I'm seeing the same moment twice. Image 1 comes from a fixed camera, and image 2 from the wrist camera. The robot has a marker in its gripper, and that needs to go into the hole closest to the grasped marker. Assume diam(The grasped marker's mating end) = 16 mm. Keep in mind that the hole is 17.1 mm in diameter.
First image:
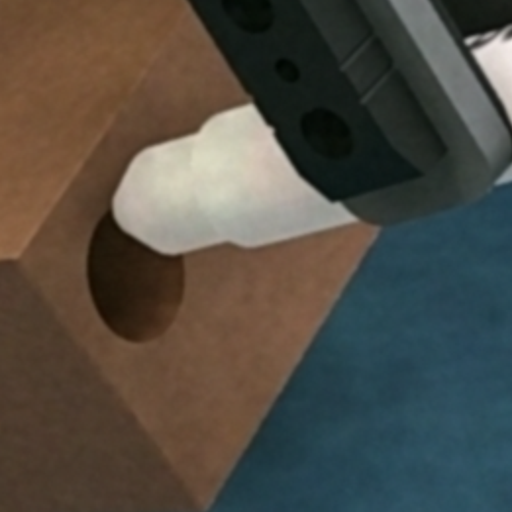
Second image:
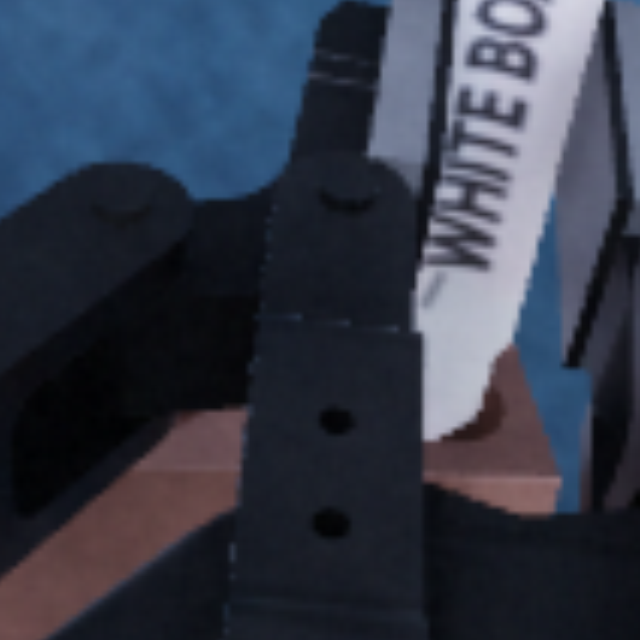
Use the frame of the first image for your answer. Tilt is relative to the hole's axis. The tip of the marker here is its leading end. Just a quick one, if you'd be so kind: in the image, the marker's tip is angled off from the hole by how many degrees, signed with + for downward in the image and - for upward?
+7°
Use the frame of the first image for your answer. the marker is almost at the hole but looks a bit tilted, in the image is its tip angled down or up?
its tip is angled down.
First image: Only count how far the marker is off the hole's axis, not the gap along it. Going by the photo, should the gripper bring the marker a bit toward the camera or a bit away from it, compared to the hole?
A bit away from the camera, 1.0 mm.
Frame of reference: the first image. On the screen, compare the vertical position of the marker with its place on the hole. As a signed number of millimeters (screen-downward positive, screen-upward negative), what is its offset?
-7.5 mm
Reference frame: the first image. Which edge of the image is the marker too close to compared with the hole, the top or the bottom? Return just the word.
top
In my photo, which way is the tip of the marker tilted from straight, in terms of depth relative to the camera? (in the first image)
Away from the camera
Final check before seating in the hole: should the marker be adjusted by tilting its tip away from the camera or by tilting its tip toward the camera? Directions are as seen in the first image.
It should be adjusted by tilting its tip 3° toward the camera.
